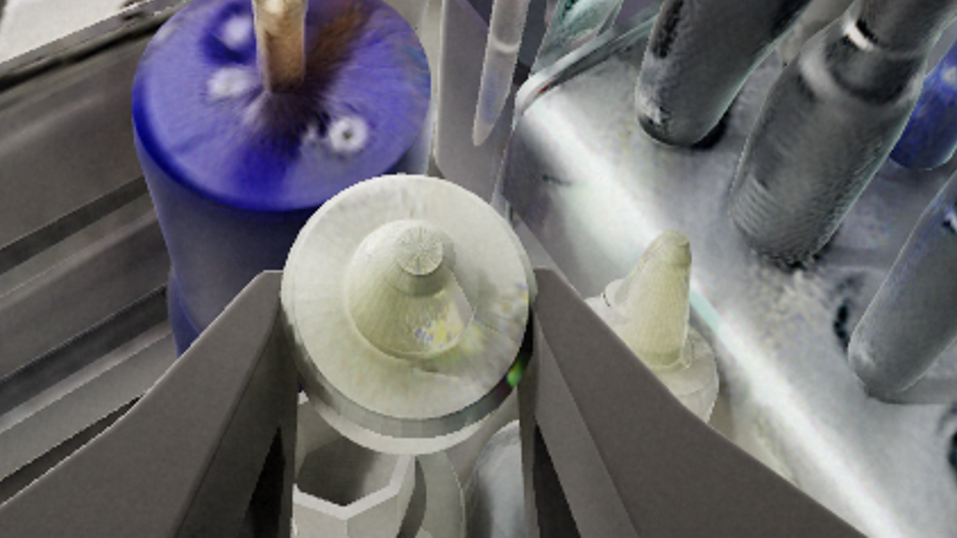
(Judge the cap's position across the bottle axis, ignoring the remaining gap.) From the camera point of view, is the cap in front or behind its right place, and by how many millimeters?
In front, 1.0 mm
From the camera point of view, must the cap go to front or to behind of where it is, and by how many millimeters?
To behind, 1.0 mm
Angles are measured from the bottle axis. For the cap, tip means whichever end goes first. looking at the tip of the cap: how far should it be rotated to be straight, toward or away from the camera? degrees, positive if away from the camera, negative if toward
-14°
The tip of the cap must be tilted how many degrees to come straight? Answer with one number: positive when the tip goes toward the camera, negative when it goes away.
+14°
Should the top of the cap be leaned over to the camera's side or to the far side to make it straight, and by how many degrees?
To the far side, 14 degrees.
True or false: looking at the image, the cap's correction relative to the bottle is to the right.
False
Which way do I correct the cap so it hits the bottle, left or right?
left
